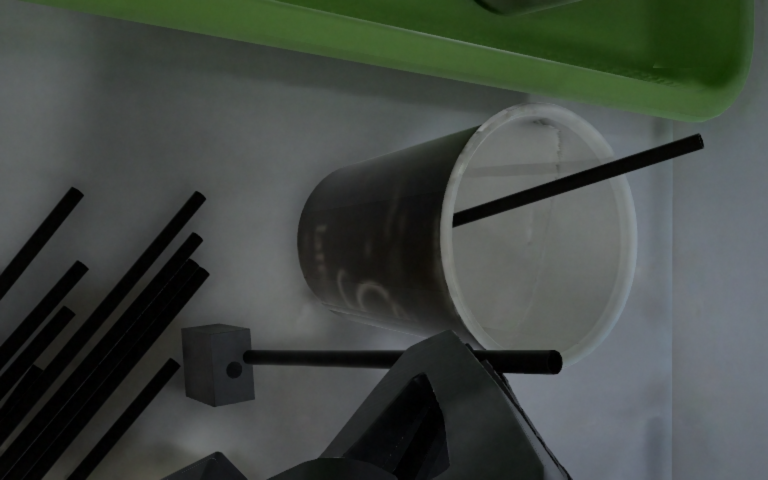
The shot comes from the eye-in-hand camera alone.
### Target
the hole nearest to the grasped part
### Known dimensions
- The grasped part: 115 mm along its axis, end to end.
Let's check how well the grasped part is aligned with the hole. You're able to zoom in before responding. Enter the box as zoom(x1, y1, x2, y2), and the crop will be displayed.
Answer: zoom(210, 290, 310, 390)
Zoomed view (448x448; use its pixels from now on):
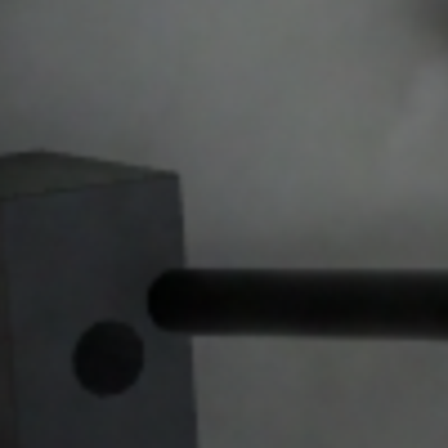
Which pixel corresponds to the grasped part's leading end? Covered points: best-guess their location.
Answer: (176, 301)
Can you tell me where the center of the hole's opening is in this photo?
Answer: (108, 358)
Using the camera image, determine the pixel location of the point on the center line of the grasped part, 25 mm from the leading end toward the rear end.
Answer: (373, 304)
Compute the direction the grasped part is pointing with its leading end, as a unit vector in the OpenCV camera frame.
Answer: [-0.59, 0.11, 0.80]
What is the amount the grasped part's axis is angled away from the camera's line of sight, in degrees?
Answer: 27°
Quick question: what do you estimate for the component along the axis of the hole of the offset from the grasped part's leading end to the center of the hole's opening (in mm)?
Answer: 0 mm
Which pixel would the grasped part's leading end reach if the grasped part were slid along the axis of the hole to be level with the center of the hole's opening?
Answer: (174, 300)
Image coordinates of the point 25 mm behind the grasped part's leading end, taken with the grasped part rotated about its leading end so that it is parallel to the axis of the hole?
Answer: (358, 343)
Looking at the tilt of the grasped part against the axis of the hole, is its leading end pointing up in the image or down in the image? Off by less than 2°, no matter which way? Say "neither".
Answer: Down
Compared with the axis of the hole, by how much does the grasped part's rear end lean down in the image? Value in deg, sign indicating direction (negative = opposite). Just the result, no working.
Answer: -6
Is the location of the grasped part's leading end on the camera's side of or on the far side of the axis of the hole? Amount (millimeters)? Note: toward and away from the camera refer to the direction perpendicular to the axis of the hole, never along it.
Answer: Far side, 3 mm
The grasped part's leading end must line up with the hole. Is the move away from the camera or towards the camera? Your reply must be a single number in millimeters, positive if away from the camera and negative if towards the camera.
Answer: -3
